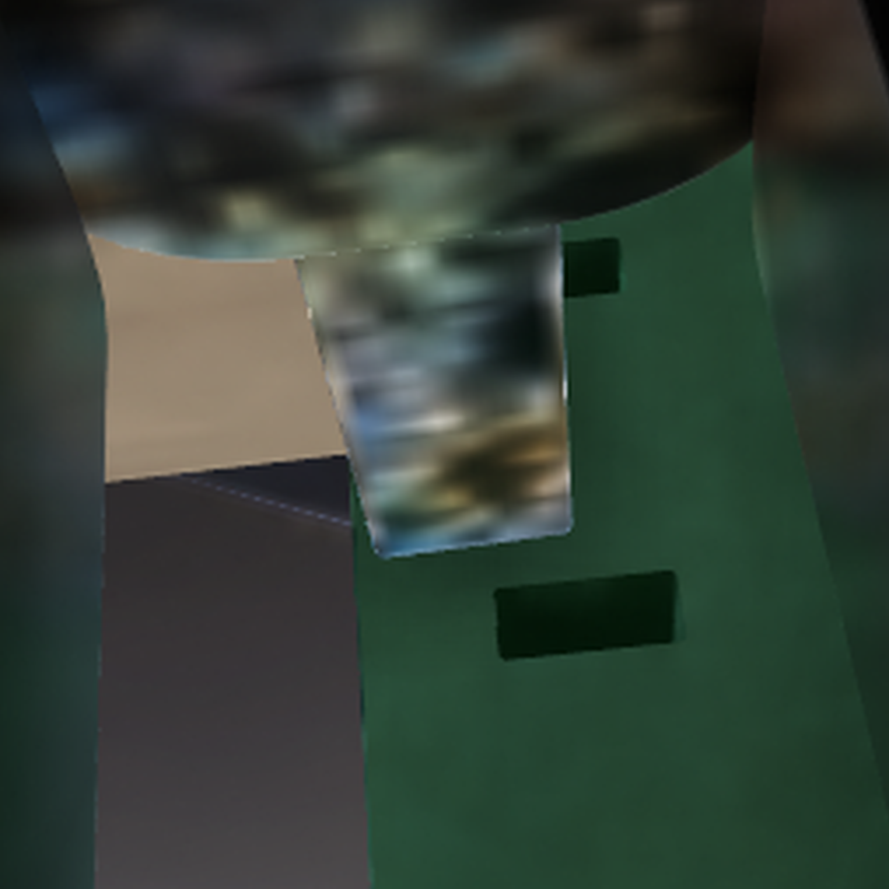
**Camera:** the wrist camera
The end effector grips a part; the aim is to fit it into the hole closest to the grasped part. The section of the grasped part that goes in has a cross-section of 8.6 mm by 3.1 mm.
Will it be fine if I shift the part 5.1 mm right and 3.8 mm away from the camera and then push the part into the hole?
Not yet. Tilt the part's back end 10.7° away from the camera, pivoting on its leading end. Then make that move, and push it straight in.
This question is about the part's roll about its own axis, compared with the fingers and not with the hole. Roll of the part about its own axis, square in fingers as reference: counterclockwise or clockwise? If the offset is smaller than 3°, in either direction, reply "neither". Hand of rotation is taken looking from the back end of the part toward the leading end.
neither
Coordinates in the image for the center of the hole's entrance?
(588, 614)
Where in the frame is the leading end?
(470, 512)
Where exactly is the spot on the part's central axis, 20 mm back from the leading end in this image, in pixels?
(443, 316)
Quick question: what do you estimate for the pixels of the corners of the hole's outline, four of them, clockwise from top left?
(491, 588), (675, 569), (687, 641), (499, 661)
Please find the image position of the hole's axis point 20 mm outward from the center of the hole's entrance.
(577, 391)
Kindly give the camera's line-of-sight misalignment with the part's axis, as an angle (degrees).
19.7
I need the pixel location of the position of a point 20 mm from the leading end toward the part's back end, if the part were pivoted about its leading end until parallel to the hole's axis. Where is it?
(434, 226)
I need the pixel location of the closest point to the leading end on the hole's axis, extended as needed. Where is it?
(578, 426)
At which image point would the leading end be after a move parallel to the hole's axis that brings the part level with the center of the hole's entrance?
(492, 695)
